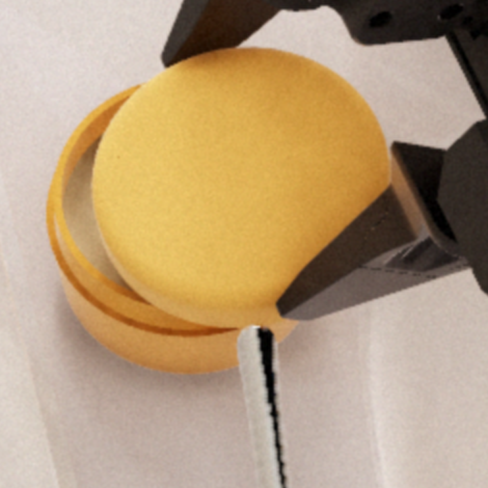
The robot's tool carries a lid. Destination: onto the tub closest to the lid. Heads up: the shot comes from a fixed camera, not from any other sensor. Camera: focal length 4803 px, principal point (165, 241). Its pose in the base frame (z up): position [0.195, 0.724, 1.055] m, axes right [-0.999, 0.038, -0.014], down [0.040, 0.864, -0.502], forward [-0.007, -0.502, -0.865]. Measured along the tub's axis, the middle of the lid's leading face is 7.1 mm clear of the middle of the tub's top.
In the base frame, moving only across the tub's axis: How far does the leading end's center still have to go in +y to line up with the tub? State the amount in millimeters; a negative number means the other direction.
-6.4
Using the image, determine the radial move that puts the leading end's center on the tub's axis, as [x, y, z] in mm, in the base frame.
[13.6, -6.4, 0.0]
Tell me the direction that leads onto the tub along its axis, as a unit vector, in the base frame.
[0.00, 0.00, -1.00]
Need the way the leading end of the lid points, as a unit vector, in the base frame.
[-0.12, -0.02, -0.99]
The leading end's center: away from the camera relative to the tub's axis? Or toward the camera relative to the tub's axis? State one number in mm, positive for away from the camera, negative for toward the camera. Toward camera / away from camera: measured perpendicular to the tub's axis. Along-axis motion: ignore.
-5.9
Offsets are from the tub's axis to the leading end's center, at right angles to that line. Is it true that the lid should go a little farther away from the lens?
Yes
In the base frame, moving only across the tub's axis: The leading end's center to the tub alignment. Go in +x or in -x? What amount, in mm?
+x, 13.6 mm
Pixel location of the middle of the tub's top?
(188, 191)
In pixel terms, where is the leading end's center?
(244, 196)
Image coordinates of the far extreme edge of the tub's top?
(188, 74)
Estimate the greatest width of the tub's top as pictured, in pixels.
274 px
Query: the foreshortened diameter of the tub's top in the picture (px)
234 px
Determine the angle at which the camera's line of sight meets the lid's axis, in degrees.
30 deg
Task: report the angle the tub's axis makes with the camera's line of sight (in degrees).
31 deg
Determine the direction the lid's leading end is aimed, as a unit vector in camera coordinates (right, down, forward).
[0.13, 0.48, 0.87]
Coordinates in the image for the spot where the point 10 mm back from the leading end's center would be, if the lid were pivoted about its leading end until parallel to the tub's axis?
(244, 175)
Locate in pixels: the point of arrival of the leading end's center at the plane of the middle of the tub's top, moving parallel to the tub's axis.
(244, 211)
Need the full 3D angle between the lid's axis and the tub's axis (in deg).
7 deg
